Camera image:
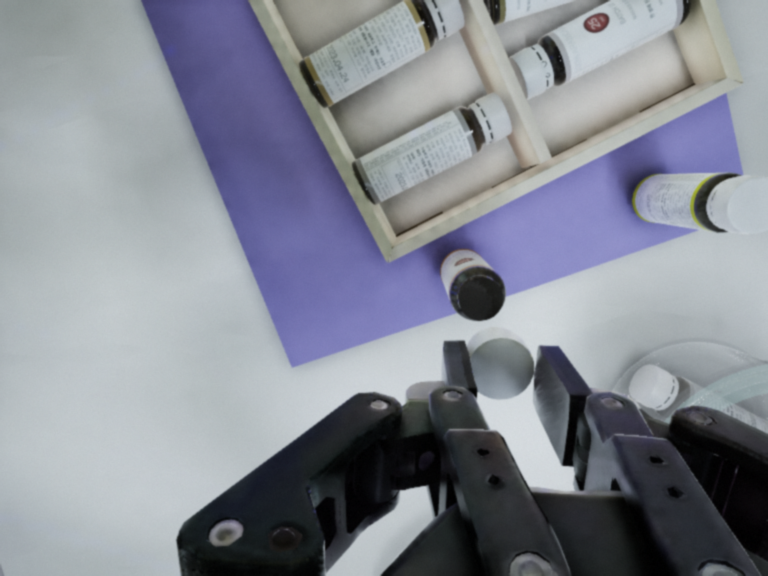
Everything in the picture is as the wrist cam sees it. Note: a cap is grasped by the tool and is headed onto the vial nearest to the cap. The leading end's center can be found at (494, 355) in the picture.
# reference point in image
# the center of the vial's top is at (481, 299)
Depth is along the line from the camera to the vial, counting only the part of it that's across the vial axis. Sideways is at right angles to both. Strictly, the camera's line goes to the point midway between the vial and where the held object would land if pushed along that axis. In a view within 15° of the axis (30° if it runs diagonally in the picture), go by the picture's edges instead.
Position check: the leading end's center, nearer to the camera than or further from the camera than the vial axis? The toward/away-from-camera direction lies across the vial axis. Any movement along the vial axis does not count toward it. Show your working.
Leading end at (494, 355), vial at (481, 299)
Gap along the axis ≈ 35.0 mm
Pushed straight on, it lands at (479, 326)
Its miss has a component of 23.2 px further from the camera
Scale that way ≈ 2.34 px/mm
Offset = 23.2 / 2.34 = 9.9 mm
Answer: Further
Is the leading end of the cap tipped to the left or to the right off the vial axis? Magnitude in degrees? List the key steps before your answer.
Leading end at (494, 355)
10 mm back along its center line: (499, 365)
If it were straight, that would be at (500, 365)
The difference has a component of 0.5 px to the left
At about 3.1 px/mm, that's 0.5 / 3.1 = 0.2 mm
Its tail end leans asin(0.2 / 10) = 1° that way, so its leading end points to the right
Answer: Right, 1°
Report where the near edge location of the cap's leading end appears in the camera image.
(480, 330)
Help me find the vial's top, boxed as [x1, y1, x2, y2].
[458, 277, 503, 320]
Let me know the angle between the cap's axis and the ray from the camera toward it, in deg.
21°
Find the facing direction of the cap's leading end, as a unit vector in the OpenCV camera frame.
[0.07, -0.20, 0.98]
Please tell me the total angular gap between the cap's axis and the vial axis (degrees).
1°
